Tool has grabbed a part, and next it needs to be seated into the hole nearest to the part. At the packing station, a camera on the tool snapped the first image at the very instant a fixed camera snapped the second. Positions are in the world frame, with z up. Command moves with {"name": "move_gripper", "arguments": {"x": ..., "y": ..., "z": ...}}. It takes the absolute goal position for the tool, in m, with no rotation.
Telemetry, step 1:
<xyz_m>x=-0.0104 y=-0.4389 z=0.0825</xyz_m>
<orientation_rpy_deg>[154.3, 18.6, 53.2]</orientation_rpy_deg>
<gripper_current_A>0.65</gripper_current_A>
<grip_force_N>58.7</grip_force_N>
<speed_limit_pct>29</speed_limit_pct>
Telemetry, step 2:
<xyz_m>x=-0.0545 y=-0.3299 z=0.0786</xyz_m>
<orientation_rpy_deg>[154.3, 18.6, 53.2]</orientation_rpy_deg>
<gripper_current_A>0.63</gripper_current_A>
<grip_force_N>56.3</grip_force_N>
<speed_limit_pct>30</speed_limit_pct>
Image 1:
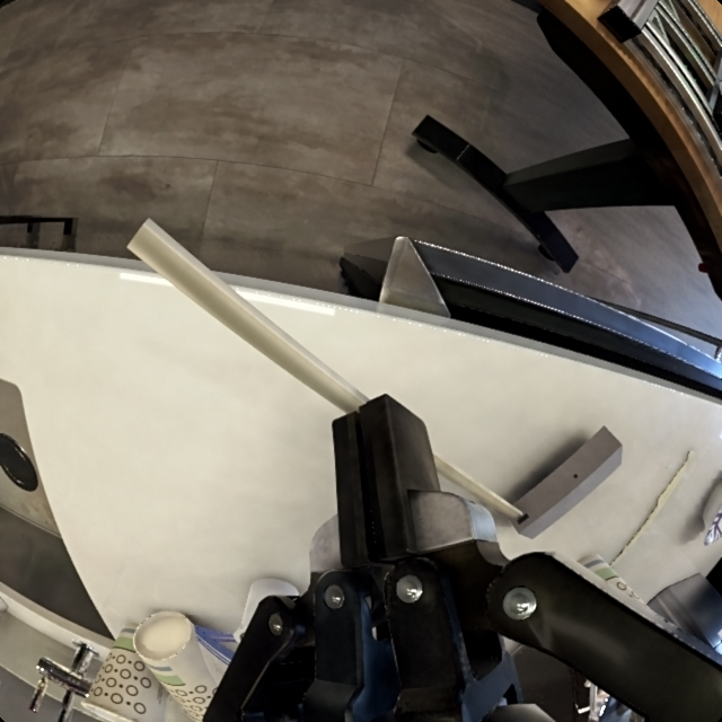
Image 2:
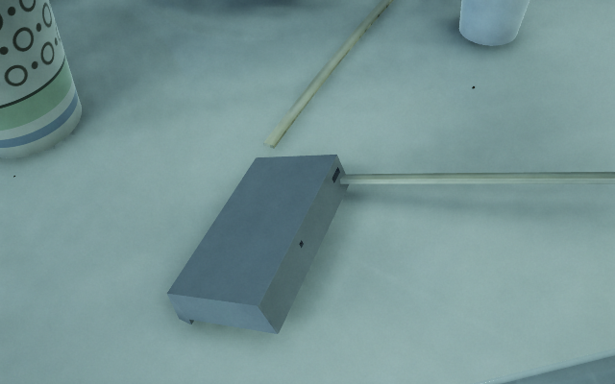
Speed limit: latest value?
30%
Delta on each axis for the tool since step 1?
x=-0.0441 y=0.1090 z=-0.0039
